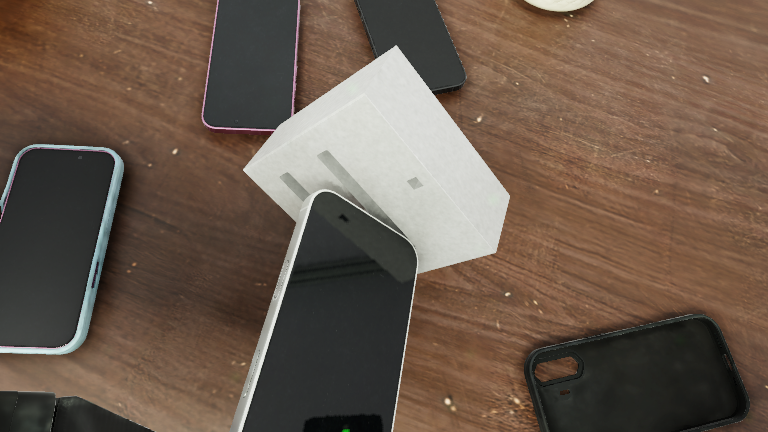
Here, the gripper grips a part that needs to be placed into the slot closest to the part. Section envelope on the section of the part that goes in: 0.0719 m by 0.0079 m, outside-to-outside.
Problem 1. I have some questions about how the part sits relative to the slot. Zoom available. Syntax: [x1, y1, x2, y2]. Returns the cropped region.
[80, 2, 510, 432]
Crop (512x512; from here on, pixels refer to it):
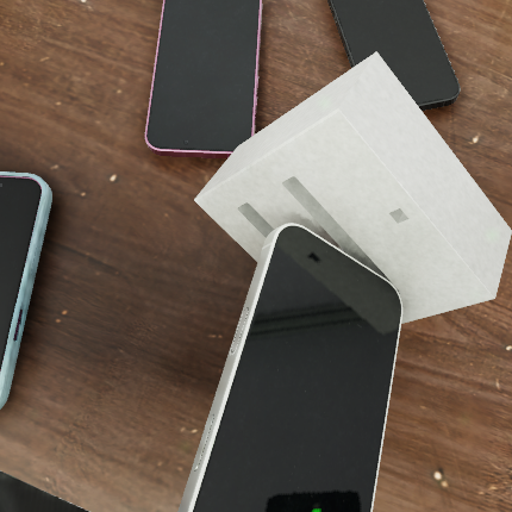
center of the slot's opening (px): [343, 239]
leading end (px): [343, 256]
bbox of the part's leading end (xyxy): [285, 219, 396, 289]
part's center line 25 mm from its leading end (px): [331, 306]
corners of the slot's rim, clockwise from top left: [281, 182], [294, 175], [400, 291], [386, 295]
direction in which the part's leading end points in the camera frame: [0.17, -0.82, 0.55]
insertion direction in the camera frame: [0.33, -0.68, 0.65]
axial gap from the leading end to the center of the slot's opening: 7 mm
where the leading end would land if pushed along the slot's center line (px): [349, 245]
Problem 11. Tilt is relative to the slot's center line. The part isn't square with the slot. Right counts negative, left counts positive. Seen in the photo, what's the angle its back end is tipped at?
-12°
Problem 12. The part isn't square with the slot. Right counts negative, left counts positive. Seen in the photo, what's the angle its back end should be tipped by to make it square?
12°
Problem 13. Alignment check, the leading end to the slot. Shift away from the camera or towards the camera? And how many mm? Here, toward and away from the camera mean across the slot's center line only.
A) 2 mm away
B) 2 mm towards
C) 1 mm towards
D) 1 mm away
B
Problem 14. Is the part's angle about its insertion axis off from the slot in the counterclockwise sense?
Yes.
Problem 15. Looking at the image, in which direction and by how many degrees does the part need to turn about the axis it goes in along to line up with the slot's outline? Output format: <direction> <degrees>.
clockwise 4
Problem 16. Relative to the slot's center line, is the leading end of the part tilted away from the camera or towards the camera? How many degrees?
7° towards
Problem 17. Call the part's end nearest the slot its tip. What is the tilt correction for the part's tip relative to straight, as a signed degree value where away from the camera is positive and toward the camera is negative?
+7°
